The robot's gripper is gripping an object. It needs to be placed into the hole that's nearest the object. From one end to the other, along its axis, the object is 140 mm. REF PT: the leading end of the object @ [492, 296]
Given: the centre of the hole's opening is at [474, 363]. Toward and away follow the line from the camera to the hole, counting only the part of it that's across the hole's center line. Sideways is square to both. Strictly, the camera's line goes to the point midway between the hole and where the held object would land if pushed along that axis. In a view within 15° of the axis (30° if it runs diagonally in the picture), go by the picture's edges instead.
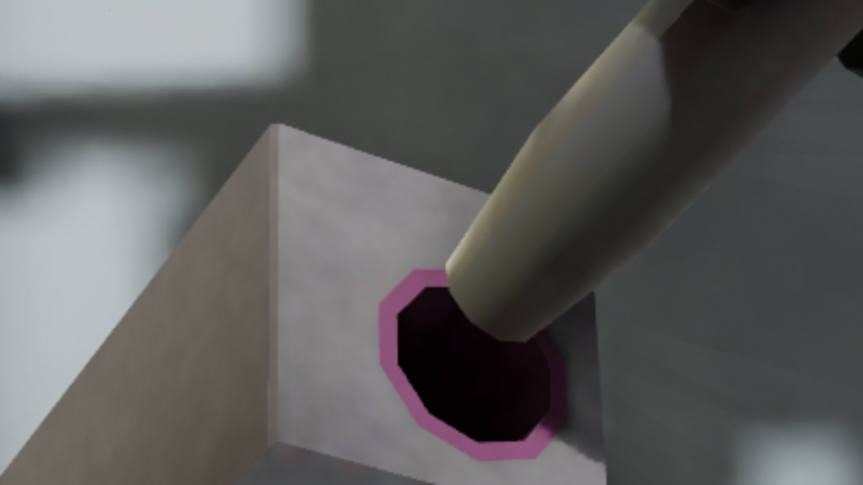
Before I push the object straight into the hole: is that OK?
Not yet. Swing the object's back end 9.2° towards the camera, pivoting on its leading end. Move the object 2 mm right and 2 mm towards the camera. Then slide it straight in.

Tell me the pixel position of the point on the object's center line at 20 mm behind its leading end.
[704, 68]

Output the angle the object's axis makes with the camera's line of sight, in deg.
55.2°

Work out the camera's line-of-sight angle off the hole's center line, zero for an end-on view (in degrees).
44.8°

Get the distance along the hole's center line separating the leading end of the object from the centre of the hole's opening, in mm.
3 mm

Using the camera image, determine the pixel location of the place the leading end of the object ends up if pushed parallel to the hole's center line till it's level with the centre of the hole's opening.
[469, 320]

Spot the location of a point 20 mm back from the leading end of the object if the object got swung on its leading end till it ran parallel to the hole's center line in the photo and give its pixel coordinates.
[682, 95]
